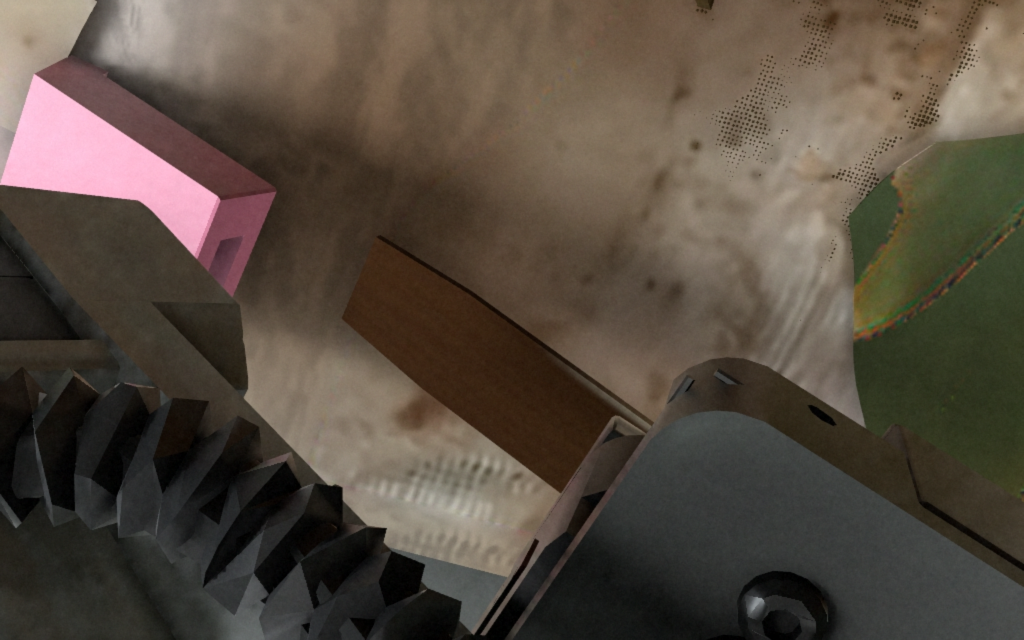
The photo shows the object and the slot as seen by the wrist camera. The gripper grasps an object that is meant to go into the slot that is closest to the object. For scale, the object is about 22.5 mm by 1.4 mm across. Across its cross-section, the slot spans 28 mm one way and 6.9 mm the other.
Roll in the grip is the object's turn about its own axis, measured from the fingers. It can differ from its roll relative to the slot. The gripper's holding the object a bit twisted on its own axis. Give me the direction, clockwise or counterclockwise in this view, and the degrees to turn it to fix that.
Clockwise, 12°

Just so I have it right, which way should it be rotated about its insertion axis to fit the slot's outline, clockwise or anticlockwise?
Clockwise

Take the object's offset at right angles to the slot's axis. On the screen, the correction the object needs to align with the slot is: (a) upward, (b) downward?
(b) downward

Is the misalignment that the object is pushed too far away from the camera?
Yes

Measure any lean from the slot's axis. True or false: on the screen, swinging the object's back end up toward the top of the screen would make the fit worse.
False
